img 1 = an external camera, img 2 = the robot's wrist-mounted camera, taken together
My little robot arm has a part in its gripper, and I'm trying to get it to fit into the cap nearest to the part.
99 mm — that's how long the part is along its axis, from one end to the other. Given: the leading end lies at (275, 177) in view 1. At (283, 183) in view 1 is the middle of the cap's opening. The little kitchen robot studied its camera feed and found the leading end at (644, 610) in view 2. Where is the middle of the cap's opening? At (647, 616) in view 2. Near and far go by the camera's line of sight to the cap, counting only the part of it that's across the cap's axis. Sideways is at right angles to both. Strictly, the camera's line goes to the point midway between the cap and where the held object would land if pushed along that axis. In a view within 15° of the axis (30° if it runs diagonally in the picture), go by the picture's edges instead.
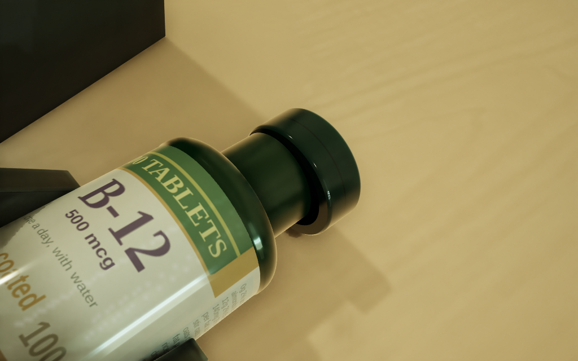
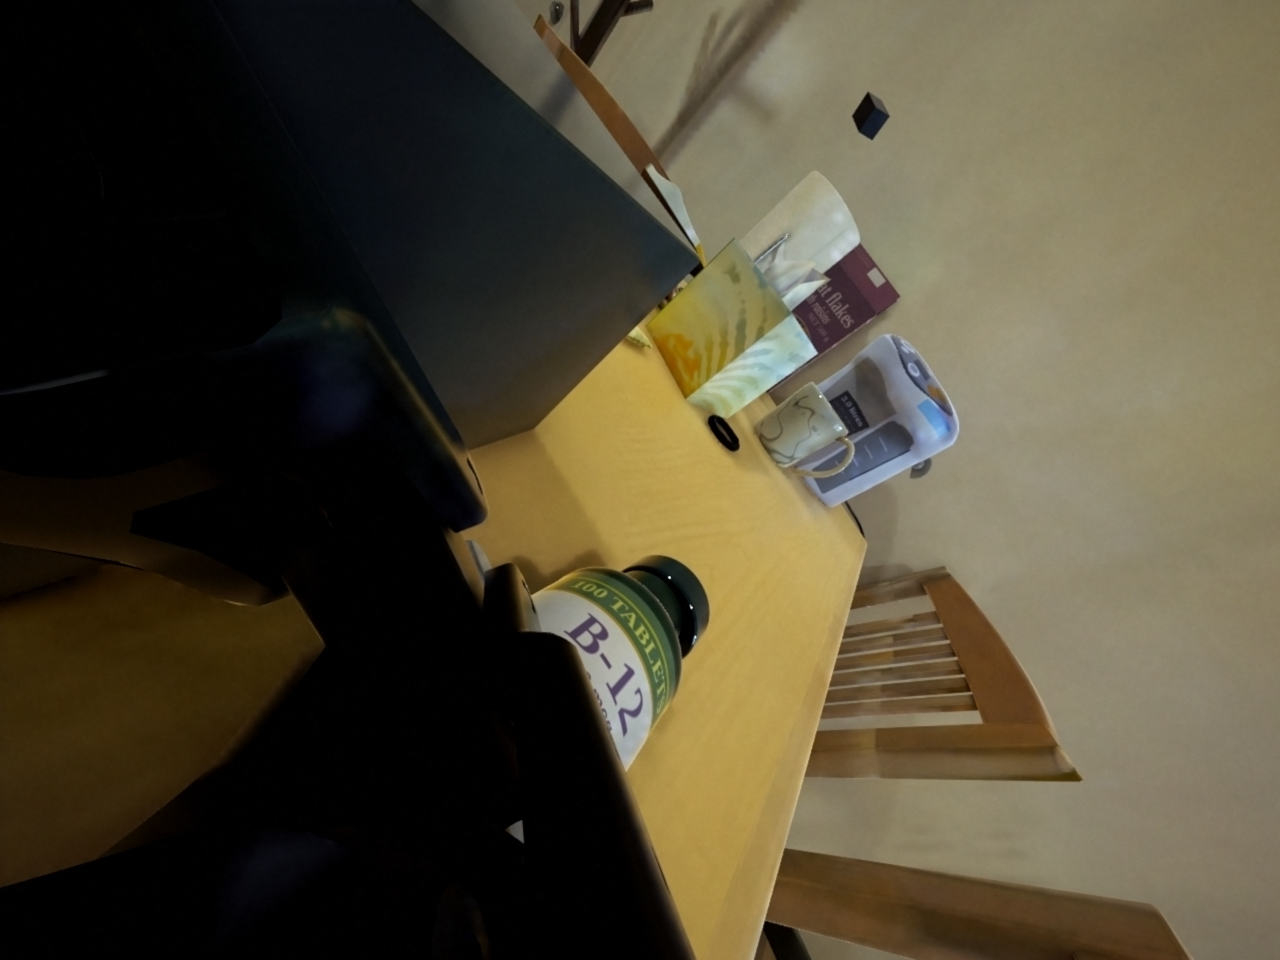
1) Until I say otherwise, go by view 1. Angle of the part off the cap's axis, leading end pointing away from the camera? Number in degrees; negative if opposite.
+1

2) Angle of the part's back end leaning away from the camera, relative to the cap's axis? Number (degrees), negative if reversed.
-1
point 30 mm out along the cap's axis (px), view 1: (207, 232)
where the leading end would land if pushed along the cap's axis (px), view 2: (645, 608)
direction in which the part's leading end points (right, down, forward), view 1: [0.72, -0.47, 0.51]
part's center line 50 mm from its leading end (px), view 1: (137, 264)
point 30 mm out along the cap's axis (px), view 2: (601, 659)
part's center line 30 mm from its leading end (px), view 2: (598, 652)

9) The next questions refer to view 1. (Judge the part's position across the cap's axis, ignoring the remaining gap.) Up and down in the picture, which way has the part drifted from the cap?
Up
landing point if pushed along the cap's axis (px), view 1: (278, 175)
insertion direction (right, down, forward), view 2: [0.49, -0.13, 0.86]

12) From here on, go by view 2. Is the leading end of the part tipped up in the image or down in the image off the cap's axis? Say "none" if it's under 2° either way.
none

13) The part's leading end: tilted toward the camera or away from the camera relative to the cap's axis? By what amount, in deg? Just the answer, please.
away, 1°
